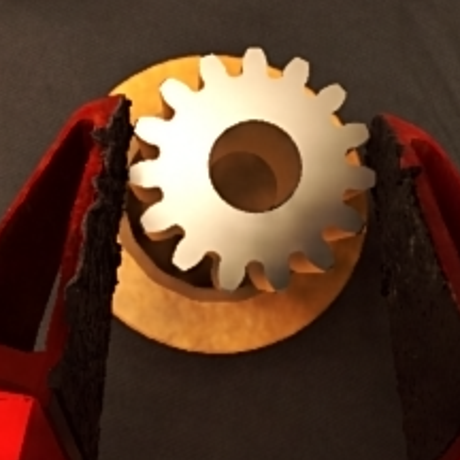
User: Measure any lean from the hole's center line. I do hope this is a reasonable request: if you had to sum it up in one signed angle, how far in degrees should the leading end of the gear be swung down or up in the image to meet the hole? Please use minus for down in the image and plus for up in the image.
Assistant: -6°
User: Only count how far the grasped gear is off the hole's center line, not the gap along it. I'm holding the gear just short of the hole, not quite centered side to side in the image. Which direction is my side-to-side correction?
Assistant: Leftward.
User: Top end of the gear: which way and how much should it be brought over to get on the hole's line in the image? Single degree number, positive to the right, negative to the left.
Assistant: 3°
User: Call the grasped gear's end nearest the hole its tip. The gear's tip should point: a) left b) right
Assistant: a
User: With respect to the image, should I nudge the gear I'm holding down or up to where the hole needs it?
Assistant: up
